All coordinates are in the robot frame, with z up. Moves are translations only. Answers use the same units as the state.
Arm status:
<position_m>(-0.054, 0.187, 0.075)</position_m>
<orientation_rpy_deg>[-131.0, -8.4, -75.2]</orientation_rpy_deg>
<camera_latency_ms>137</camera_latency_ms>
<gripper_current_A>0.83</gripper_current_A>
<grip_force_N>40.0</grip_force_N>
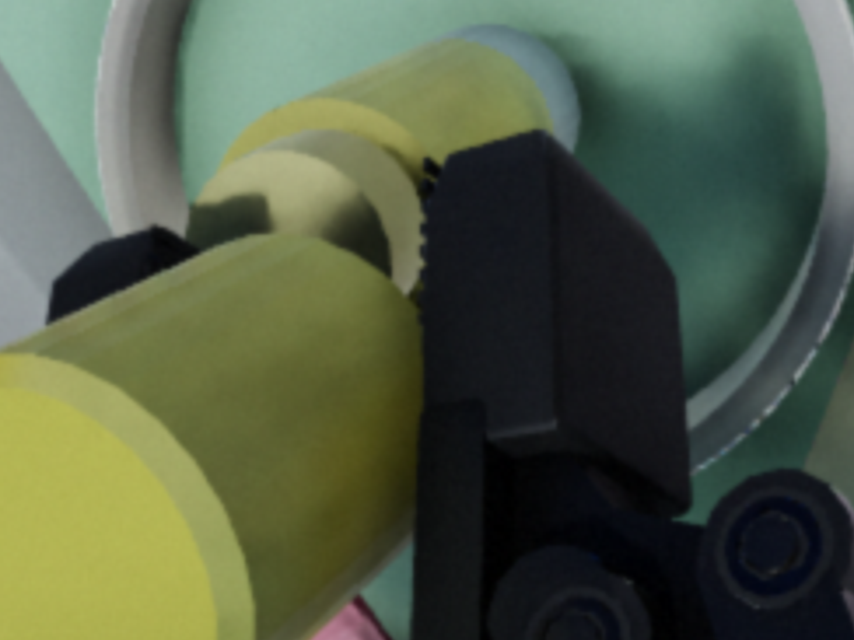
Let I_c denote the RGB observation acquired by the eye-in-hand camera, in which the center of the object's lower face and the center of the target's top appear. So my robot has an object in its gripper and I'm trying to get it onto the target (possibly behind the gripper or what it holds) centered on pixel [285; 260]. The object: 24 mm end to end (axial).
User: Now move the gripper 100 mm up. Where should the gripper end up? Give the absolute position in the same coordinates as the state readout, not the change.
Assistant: (-0.054, 0.187, 0.175)
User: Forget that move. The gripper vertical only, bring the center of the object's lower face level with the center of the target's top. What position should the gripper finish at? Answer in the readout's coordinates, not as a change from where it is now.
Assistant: (-0.054, 0.187, 0.053)
